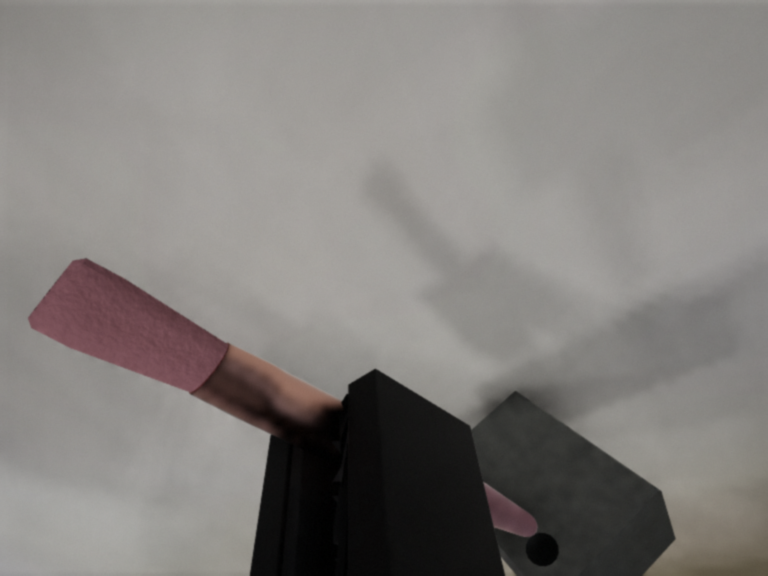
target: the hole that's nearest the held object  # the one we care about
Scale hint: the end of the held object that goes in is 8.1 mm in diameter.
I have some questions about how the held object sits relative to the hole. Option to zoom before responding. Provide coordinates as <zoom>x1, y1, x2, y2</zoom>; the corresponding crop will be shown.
<zoom>440, 426, 590, 576</zoom>
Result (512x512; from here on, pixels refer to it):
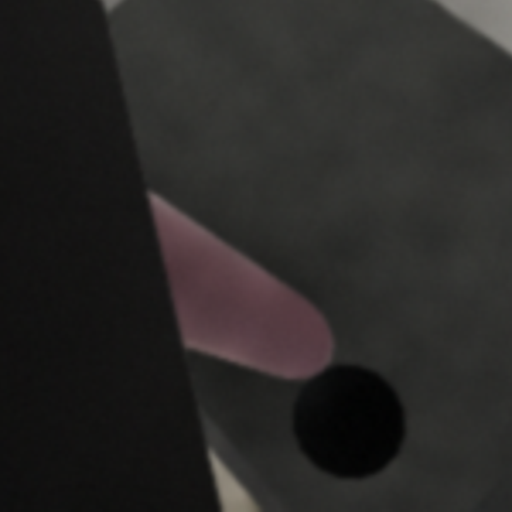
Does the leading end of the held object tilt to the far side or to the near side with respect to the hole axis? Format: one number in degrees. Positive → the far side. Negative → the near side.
4.7
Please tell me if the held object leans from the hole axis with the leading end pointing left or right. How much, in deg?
18.2 deg right
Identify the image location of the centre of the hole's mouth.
[348, 420]
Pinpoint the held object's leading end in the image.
[311, 346]
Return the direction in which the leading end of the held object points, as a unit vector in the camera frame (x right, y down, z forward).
[0.67, 0.52, 0.53]
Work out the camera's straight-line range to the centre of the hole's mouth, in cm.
15.2 cm
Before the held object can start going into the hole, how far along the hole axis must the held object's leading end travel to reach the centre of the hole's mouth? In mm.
11.0 mm
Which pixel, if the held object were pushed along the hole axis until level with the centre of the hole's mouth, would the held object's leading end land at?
[352, 416]
